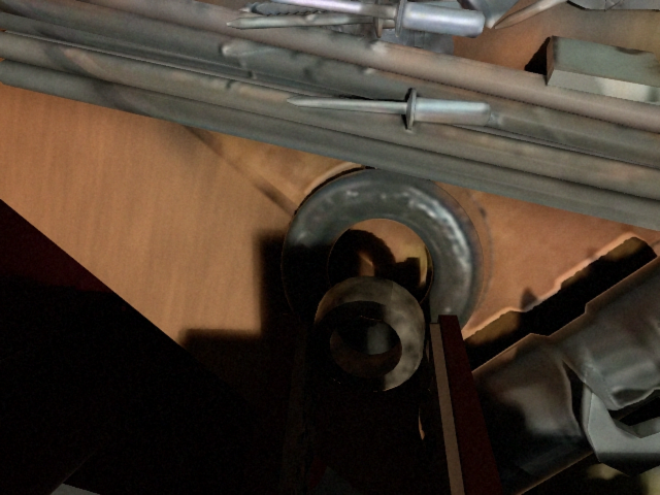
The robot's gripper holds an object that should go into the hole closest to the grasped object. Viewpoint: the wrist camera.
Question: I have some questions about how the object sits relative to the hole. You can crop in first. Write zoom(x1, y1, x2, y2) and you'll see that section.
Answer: zoom(200, 130, 480, 410)
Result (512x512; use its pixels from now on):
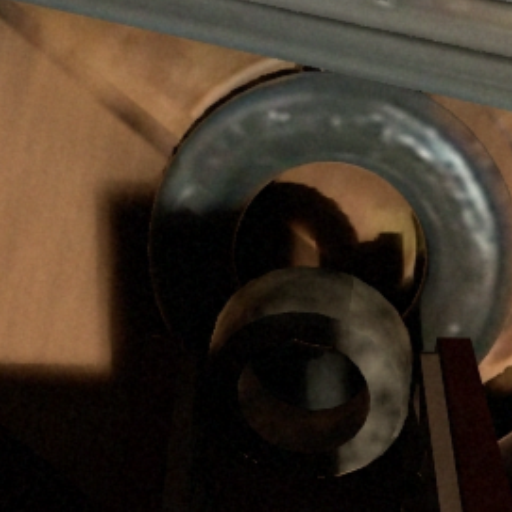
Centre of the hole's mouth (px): (326, 264)
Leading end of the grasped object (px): (310, 357)
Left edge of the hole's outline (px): (207, 236)
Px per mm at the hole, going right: 7.4
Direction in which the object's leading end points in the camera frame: [0.17, -0.36, 0.92]
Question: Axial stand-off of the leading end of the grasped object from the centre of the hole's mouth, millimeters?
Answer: Can't tell exactly when looking along the axis: about 15 to 28 mm. A look from the side would help.
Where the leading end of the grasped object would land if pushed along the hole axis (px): (321, 305)
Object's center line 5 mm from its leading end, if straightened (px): (306, 373)
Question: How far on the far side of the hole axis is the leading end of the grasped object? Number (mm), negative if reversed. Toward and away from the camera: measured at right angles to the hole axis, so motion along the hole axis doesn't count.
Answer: 5.8
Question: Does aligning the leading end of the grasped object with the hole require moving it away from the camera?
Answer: No
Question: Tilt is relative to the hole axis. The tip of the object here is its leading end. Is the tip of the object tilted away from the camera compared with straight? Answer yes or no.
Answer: no
